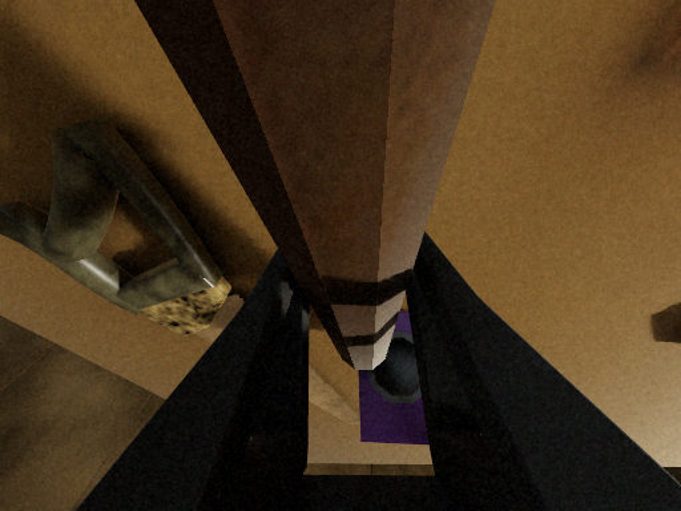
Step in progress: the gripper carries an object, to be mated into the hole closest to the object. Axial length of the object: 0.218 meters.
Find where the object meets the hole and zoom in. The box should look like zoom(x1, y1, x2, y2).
zoom(260, 210, 470, 420)
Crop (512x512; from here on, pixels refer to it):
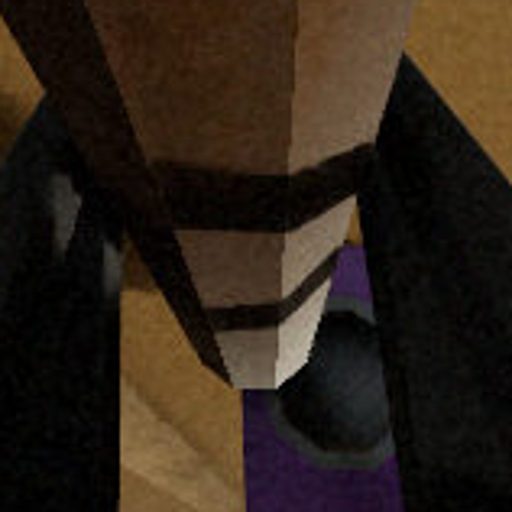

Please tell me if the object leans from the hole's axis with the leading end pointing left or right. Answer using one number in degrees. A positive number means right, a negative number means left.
-4

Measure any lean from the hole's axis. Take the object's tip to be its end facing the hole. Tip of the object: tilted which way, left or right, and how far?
4° to the left

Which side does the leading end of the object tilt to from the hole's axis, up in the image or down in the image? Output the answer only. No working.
Down

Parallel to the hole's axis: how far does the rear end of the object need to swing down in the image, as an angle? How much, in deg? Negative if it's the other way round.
7

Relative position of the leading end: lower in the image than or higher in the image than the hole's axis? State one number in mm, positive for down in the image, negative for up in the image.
-14

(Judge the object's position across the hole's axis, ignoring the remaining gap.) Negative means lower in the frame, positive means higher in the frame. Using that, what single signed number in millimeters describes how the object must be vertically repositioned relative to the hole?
-14 mm
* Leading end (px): (251, 324)
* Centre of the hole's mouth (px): (337, 377)
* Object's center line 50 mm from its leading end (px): (245, 269)
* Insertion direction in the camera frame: [0.17, 0.45, 0.87]
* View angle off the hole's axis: 3°
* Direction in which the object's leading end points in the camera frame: [0.11, 0.57, 0.82]
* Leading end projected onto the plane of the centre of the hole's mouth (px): (253, 326)
